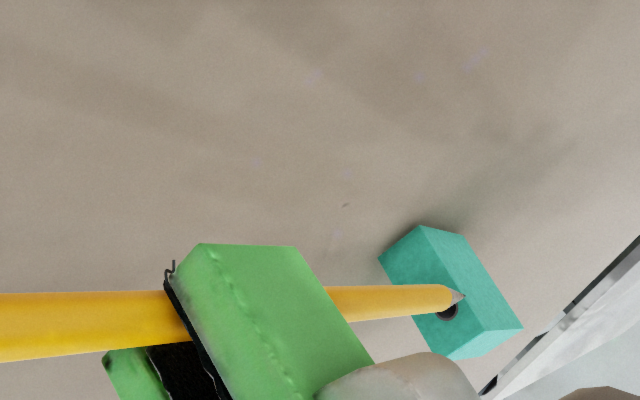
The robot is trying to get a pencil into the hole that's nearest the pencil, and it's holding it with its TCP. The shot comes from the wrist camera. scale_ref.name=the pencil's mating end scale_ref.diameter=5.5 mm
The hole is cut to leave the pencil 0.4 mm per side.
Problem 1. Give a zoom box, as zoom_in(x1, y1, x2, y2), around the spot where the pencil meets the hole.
zoom_in(410, 230, 530, 350)
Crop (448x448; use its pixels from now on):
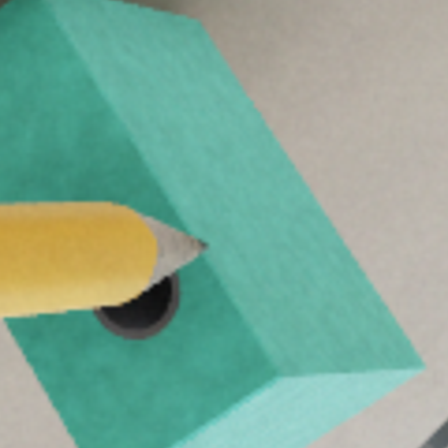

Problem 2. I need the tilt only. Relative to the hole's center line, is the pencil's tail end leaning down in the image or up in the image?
Down

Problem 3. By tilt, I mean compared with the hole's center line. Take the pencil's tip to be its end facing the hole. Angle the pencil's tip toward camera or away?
toward

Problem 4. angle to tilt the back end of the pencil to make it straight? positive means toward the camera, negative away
-2.5°

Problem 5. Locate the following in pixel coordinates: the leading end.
(205, 246)

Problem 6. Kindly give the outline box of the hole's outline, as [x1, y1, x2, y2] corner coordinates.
[96, 248, 171, 330]

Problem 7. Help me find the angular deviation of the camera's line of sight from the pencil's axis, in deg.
19.4°

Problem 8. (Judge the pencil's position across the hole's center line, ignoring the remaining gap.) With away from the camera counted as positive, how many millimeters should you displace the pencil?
6 mm

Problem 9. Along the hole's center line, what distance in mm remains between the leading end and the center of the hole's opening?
1 mm

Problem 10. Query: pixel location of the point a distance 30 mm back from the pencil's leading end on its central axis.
(54, 256)

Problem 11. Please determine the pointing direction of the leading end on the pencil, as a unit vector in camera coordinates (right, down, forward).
[0.52, 0.10, 0.85]

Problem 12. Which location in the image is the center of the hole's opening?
(133, 289)

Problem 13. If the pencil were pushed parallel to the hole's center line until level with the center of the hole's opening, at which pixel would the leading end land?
(209, 246)
